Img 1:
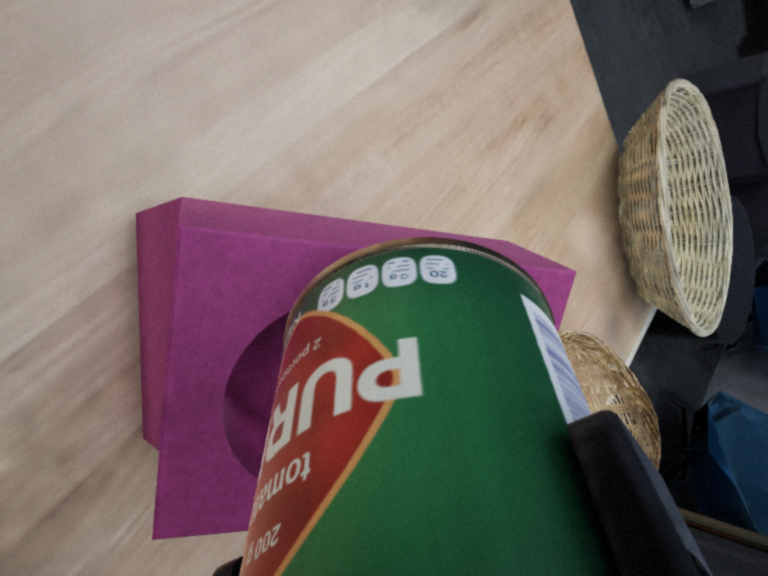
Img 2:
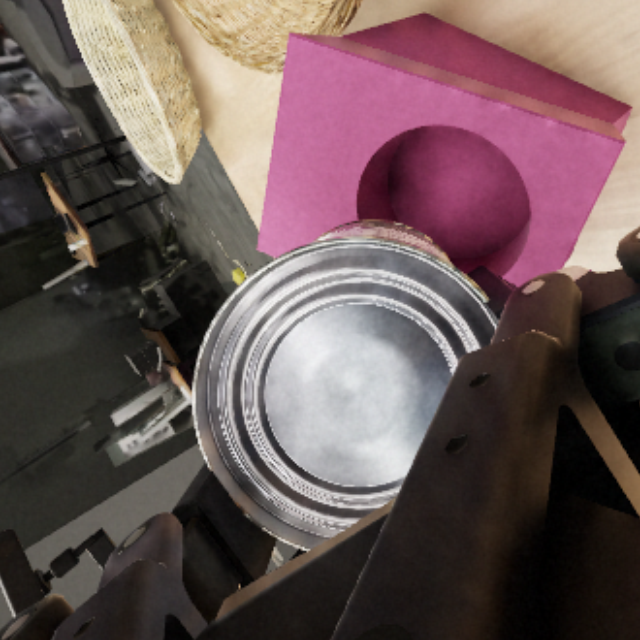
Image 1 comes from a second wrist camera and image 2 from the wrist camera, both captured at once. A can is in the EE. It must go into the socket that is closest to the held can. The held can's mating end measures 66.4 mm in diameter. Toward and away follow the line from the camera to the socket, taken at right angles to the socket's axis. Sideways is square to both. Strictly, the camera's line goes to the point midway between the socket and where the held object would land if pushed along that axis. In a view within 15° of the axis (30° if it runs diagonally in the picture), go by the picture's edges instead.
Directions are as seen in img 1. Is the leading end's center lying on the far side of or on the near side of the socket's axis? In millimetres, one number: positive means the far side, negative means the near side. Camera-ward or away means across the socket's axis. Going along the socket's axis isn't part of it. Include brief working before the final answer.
Img 1: leading end at (418, 348), socket at (338, 401)
Img 2: leading end at (373, 309), socket at (438, 215)
Let g be the gap along the axis, d the offset away from img 1's camera, and s the offset to the right in img 1
s ≈ 26.4 mm
In img 1 it looks -2.6 mm out along the axis: 0.57 g + 0.82 d - 0.12 s = -2.6
In img 2 it looks 41.6 mm out along the axis: 0.39 g - 0.49 d + 0.78 s = 41.6
Solving: g = 29.2 mm, d = -19.6 mm
So: -19.6
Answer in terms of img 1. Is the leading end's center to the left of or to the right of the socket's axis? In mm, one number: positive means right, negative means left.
26.4
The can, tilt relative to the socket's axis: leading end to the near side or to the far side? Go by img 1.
Near side
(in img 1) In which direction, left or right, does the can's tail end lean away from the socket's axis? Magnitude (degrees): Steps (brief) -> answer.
Leading end at (418, 348)
50 mm back along its center line: (437, 552)
If it were straight, that would be at (536, 478)
The difference has a component of 121.2 px left
At about 5.95 px/mm, that's 121.2 / 5.95 = 20.4 mm
Its tail end leans asin(20.4 / 50) = 24° that way, so its leading end points right
So: 24 degrees left
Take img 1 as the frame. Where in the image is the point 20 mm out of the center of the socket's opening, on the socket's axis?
(356, 438)
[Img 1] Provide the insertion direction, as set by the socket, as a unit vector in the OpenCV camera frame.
[-0.33, -0.32, 0.89]
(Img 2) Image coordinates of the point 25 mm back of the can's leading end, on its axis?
(370, 329)
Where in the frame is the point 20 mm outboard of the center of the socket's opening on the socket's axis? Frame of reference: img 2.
(424, 233)
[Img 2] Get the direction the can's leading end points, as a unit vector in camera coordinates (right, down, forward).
[-0.01, -0.07, 1.00]
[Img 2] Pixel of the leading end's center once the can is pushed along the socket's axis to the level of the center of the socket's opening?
(399, 275)
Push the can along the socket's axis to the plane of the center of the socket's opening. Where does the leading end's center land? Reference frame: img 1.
(380, 307)
